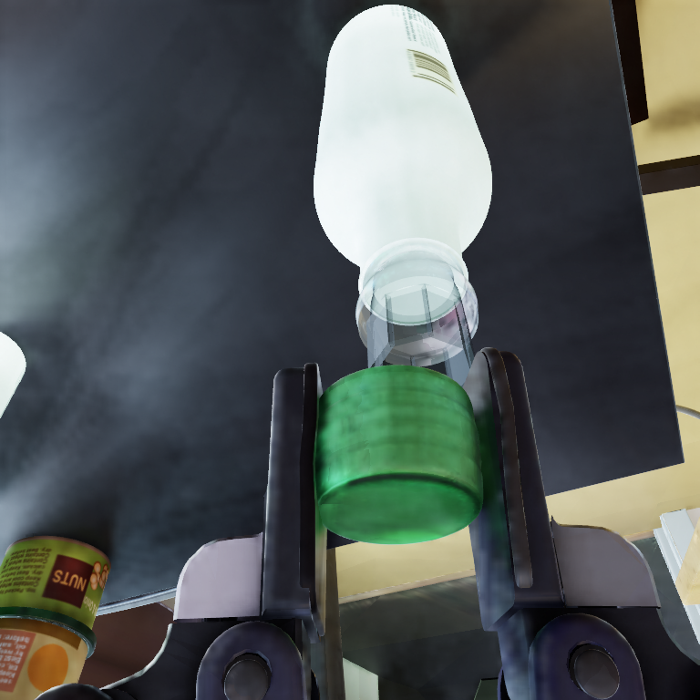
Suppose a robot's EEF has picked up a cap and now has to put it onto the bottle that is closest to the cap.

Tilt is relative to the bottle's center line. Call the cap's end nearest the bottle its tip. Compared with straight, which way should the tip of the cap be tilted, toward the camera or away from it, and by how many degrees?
Away from the camera, 6°

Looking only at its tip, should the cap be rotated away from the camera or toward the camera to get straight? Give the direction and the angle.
Away from the camera, 6°

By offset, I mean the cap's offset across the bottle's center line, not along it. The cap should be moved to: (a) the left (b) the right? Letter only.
b

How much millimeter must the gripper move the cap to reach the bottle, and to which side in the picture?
6 mm to the right

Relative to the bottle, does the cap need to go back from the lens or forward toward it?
Back from the lens, 10 mm.

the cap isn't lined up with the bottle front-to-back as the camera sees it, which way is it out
forward, toward the camera
